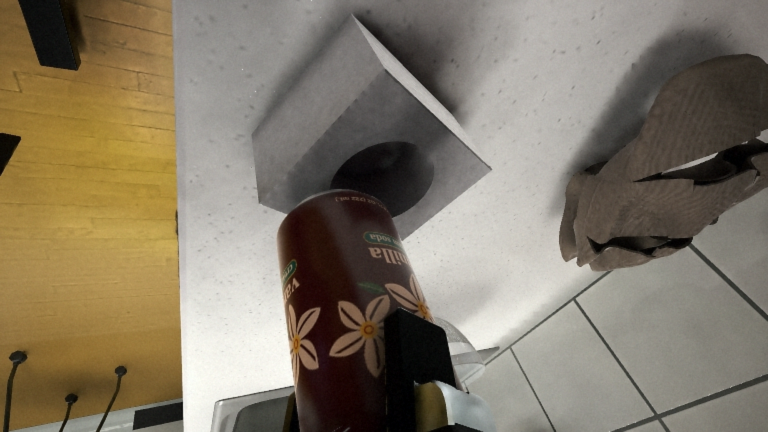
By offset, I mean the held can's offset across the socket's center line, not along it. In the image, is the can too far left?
Yes
